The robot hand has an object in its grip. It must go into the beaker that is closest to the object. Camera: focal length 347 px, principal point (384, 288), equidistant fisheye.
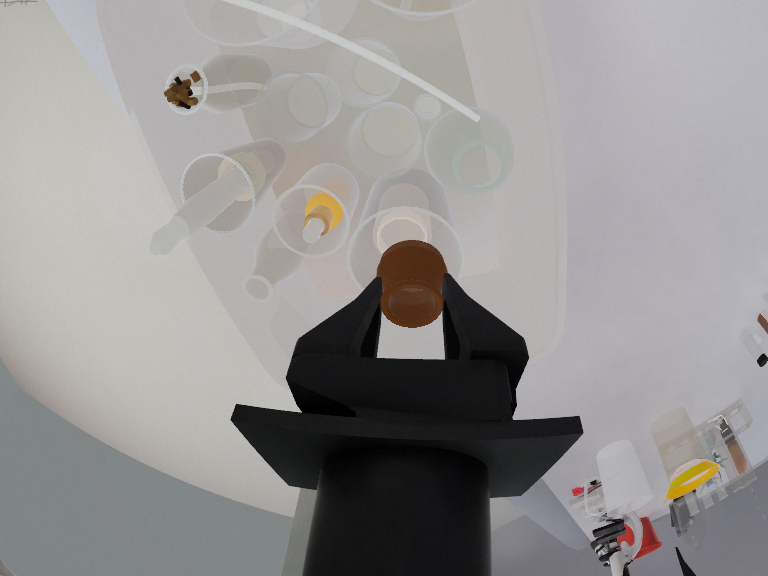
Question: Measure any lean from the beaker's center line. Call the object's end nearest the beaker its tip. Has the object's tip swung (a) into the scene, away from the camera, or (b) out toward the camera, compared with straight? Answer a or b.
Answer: b

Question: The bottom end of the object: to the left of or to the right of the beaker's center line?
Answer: Right

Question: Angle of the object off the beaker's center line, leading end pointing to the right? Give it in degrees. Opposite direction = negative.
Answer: -1

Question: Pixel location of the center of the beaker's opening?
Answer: (405, 262)

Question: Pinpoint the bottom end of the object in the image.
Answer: (412, 267)

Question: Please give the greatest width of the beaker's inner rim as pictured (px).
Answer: 112 px

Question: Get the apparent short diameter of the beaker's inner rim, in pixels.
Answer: 96 px

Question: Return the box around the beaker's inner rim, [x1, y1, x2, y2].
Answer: [349, 210, 461, 306]

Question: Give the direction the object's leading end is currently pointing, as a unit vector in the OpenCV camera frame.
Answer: [0.07, -0.66, 0.75]

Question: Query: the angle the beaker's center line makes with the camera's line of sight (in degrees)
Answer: 31°

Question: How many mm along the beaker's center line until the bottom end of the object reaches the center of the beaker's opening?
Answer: 6 mm

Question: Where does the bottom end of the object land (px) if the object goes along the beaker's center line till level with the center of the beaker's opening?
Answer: (412, 262)

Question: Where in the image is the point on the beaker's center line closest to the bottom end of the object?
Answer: (405, 267)

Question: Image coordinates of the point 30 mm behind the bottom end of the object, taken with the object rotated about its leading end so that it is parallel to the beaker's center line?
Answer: (411, 297)

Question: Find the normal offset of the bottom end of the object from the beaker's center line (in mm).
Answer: 4 mm
